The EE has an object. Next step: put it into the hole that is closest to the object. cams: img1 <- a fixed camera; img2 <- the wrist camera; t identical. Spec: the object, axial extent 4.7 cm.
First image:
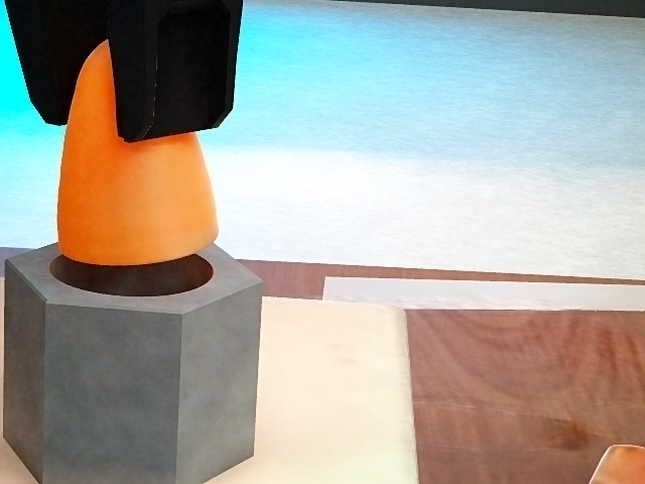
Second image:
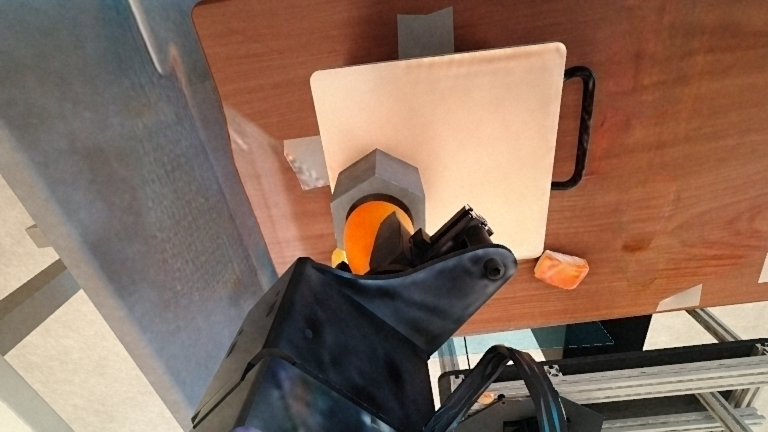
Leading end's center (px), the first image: [140, 241]
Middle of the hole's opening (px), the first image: [133, 268]
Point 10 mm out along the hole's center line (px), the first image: [134, 226]
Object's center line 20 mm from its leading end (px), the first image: [132, 155]
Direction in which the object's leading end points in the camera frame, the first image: [0.06, 0.95, 0.30]
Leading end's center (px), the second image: [379, 232]
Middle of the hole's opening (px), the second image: [379, 223]
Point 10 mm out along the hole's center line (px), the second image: [379, 233]
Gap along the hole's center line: 6.6 mm
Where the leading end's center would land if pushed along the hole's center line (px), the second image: [379, 226]
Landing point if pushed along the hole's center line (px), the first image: [139, 269]

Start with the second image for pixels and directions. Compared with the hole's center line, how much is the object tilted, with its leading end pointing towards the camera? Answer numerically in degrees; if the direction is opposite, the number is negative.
-7

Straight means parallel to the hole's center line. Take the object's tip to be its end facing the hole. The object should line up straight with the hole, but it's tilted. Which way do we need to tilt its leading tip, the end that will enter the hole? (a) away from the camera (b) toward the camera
b

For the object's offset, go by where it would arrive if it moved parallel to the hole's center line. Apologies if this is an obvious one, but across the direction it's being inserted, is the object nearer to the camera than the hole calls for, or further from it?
further

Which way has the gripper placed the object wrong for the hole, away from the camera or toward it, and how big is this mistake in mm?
Away from the camera, 1.5 mm.
